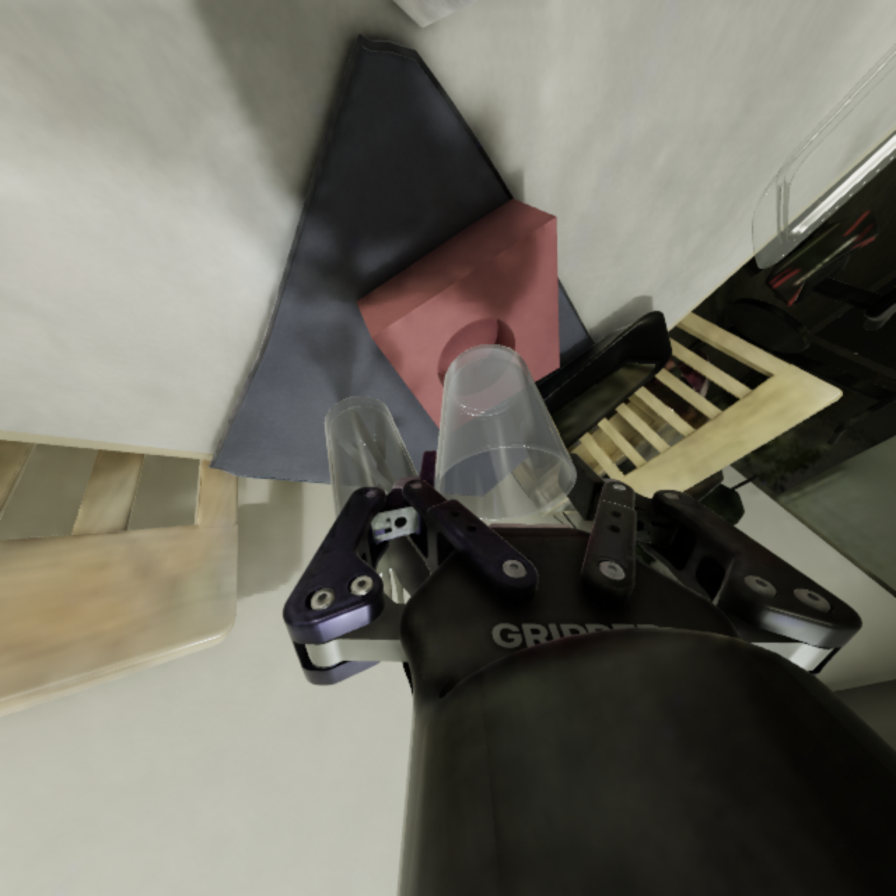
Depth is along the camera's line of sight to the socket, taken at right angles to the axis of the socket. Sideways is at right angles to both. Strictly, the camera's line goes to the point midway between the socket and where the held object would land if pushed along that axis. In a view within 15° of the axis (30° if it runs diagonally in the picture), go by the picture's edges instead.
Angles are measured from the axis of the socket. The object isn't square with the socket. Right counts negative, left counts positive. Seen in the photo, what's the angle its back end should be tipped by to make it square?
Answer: -16°
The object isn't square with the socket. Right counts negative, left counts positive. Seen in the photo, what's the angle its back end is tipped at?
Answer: 16°
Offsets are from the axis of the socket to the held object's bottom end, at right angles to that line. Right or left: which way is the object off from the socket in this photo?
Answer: It's off to the left.
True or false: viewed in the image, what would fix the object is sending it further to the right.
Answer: True
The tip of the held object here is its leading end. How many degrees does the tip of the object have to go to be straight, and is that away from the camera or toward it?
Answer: 15°, toward the camera
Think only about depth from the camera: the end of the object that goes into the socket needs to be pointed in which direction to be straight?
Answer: Toward the camera
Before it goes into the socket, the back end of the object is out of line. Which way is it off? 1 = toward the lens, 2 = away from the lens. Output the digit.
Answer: 1
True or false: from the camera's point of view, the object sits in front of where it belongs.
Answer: False
